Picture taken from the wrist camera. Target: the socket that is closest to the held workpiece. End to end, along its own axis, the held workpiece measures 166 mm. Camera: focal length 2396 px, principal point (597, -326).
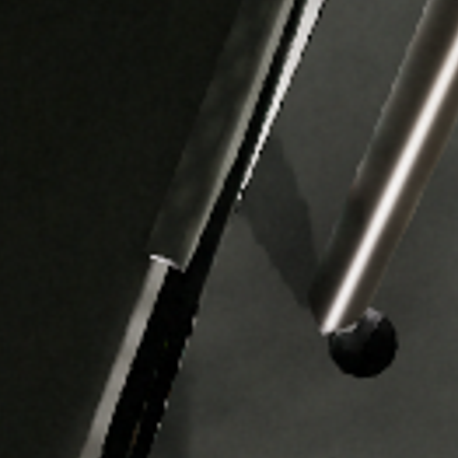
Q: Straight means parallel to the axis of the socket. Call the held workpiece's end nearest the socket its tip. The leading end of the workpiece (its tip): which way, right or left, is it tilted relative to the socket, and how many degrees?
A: Left, 2°
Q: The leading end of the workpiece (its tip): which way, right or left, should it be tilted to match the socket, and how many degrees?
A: Right, 2°
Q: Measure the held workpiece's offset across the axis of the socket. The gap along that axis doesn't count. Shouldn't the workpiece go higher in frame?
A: No
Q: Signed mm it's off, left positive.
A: 3.6 mm
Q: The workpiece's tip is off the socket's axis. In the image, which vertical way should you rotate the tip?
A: Up
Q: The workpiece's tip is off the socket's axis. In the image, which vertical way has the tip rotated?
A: Down
